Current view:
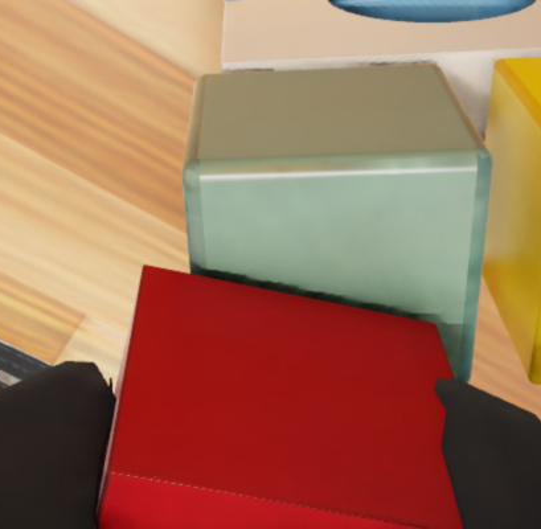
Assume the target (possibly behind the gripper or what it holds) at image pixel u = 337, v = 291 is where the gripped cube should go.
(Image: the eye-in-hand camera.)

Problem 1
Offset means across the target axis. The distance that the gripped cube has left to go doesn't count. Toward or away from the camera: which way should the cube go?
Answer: Toward the camera
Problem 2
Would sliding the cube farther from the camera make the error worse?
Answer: Yes
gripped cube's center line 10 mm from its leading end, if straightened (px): (259, 463)
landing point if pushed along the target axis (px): (257, 389)
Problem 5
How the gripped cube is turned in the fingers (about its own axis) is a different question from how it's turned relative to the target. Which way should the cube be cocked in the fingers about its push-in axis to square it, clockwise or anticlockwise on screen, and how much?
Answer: anticlockwise, 11°
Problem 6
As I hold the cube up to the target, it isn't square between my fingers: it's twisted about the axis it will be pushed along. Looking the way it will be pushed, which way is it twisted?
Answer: Clockwise
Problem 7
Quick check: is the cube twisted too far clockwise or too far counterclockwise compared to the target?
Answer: clockwise
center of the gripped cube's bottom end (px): (257, 398)
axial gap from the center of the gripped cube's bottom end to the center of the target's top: 1.5 mm
